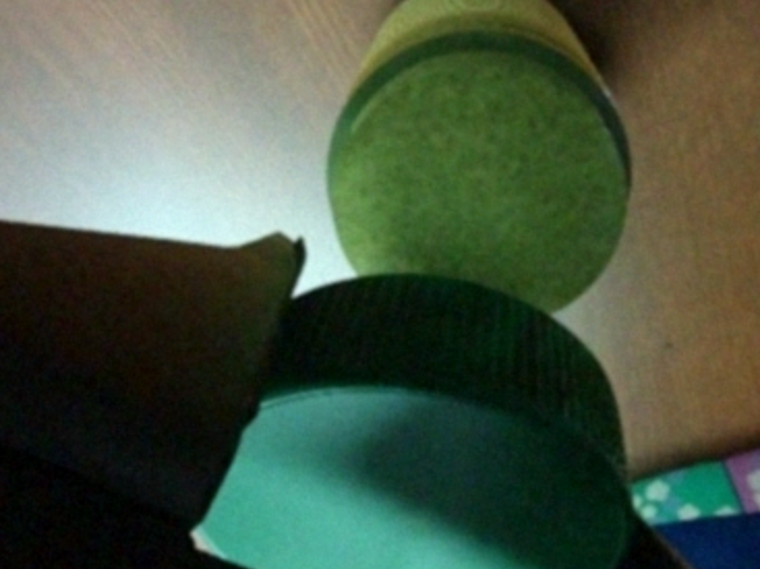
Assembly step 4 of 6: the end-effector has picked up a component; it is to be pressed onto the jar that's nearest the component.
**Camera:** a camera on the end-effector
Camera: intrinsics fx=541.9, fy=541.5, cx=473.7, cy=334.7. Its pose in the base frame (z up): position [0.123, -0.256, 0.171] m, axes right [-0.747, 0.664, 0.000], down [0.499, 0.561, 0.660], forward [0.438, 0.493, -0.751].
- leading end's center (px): (423, 431)
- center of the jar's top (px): (480, 224)
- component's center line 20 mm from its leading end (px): (407, 537)
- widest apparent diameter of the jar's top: 297 px
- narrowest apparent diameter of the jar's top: 266 px
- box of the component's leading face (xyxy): [231, 271, 617, 533]
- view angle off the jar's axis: 30°
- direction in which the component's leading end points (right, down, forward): [0.05, -0.64, 0.77]
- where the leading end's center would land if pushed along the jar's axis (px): (435, 301)
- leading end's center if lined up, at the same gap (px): (482, 348)
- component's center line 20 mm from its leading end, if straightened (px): (414, 539)
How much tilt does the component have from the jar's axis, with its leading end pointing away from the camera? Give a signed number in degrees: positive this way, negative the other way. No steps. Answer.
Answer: 1
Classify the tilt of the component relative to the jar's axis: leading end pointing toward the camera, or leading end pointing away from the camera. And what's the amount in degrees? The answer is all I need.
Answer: away, 1°
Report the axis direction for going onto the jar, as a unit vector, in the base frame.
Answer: [0.00, 0.00, -1.00]
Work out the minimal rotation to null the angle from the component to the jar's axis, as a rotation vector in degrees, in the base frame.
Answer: [-3, -1, 0]
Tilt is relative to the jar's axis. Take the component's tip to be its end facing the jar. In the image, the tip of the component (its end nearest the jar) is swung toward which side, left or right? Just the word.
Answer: right
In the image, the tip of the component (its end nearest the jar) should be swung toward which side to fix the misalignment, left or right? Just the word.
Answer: left
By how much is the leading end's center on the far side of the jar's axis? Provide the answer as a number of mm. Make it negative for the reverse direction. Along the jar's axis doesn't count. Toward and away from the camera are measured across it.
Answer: 20.1
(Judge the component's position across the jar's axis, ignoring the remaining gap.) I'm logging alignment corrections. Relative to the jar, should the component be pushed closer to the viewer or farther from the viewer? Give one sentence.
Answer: It should be pushed closer to the viewer.
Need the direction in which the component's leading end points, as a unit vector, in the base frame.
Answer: [-0.02, 0.05, -1.00]
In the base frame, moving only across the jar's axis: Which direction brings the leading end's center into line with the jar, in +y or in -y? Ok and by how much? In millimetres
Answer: -y, 8.0 mm
